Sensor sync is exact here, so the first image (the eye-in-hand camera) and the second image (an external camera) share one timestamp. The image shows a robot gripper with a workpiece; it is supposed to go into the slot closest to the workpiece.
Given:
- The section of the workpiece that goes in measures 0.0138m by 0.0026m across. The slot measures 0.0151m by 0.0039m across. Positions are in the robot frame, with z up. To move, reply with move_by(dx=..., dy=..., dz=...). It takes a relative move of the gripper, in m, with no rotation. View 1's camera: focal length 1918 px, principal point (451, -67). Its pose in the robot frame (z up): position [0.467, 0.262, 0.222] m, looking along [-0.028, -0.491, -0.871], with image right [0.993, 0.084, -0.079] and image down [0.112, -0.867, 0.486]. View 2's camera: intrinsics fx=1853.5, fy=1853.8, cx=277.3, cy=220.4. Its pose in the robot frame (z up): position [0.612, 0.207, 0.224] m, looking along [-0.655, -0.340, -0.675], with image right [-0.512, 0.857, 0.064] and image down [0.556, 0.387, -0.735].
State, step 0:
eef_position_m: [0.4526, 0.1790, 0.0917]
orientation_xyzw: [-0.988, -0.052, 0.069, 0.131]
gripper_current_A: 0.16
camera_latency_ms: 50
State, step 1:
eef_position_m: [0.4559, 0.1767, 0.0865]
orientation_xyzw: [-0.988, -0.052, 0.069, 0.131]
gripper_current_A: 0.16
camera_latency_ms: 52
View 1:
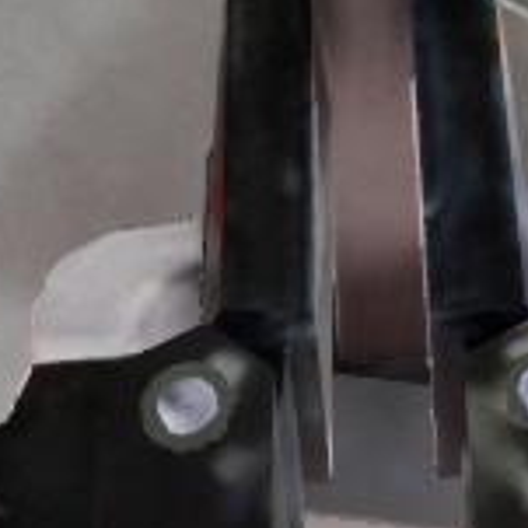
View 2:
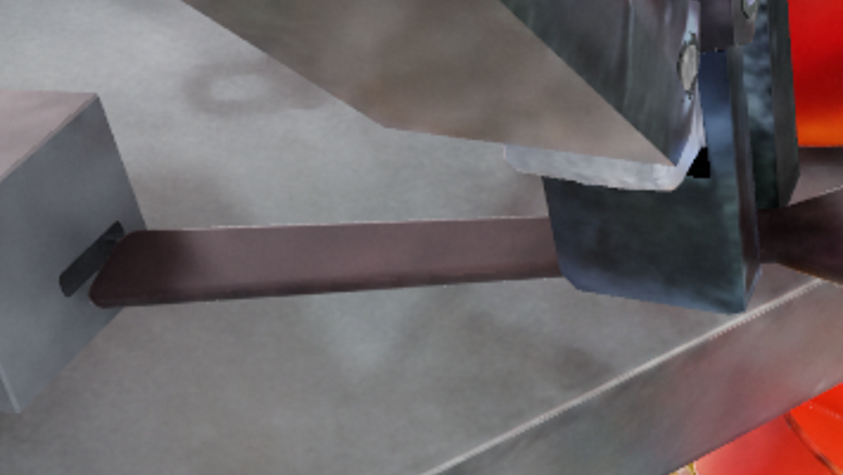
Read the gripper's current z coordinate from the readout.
0.0865 m
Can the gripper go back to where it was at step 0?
move_by(dx=-0.0033, dy=0.0023, dz=0.0052)
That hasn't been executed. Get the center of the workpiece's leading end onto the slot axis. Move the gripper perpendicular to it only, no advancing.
move_by(dx=-0.0019, dy=-0.0001, dz=0.0001)
